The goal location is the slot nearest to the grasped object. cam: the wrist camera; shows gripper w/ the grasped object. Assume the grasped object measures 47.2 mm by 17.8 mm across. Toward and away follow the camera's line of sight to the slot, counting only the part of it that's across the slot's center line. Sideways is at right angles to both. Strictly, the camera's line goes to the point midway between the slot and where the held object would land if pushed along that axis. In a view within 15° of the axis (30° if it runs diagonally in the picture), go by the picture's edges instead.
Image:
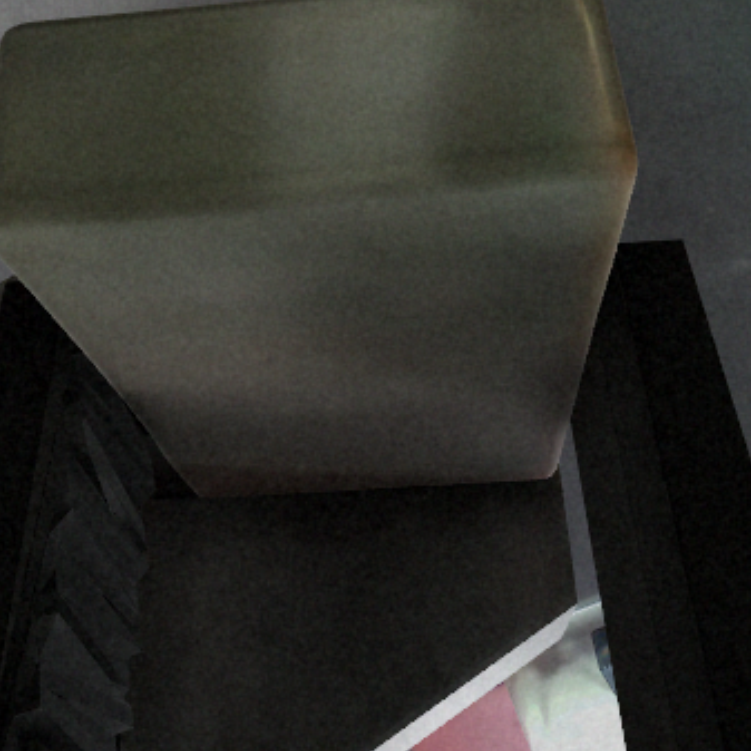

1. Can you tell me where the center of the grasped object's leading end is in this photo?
[368, 422]
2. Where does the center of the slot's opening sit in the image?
[254, 423]
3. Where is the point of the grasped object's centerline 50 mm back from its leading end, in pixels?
[330, 270]
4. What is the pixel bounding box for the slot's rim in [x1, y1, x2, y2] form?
[74, 348, 436, 502]
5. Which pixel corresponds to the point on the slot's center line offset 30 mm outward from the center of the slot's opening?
[211, 343]
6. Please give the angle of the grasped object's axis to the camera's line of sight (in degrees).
16°
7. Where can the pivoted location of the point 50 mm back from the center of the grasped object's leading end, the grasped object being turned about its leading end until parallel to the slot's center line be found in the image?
[328, 263]
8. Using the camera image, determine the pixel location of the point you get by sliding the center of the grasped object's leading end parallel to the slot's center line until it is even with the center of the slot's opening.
[368, 424]
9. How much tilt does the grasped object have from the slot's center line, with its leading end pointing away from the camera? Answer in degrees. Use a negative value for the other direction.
1
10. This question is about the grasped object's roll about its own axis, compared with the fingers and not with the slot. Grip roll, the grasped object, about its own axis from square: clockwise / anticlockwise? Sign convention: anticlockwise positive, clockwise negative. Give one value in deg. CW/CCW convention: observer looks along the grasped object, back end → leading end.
0
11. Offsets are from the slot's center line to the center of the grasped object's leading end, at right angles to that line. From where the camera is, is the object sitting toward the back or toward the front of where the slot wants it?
front
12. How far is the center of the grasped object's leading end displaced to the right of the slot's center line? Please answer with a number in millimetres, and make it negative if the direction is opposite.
14.2
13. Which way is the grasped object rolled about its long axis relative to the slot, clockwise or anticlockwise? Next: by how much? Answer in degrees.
Anticlockwise, 1°
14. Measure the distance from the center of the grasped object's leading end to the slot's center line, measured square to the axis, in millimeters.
15.5 mm
